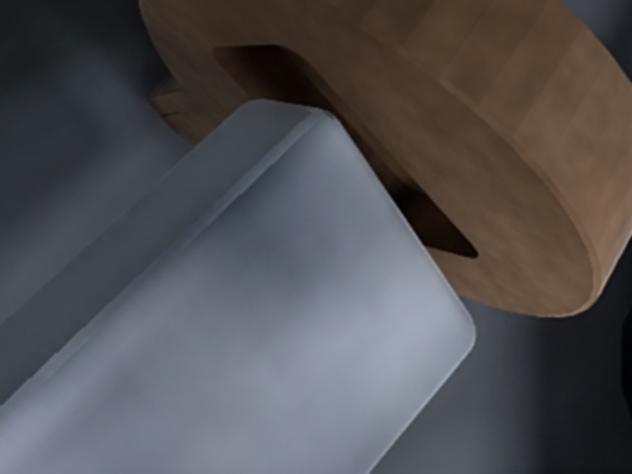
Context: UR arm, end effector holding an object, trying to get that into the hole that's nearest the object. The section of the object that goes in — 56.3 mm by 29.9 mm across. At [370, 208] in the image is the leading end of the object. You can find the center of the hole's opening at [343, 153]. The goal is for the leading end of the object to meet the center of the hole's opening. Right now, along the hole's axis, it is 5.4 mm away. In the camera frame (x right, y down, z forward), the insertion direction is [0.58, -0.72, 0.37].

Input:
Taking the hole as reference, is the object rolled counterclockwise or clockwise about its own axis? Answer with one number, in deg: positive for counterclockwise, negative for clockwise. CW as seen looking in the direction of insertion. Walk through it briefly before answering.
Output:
Across its leading end, its midline runs from [294, 97] to [439, 308]
Matched to the hole, that would run from [293, 97] to [440, 308]
So it's rolled about 0°
=> 0
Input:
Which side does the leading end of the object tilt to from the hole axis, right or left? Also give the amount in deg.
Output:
right, 9°
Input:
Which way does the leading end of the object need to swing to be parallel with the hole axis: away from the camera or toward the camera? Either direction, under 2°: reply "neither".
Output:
neither
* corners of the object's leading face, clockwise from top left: [258, 91], [335, 104], [487, 330], [398, 289]
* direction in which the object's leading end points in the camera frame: [0.70, -0.62, 0.36]
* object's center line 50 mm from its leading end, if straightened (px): [202, 453]
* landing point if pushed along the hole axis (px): [386, 185]
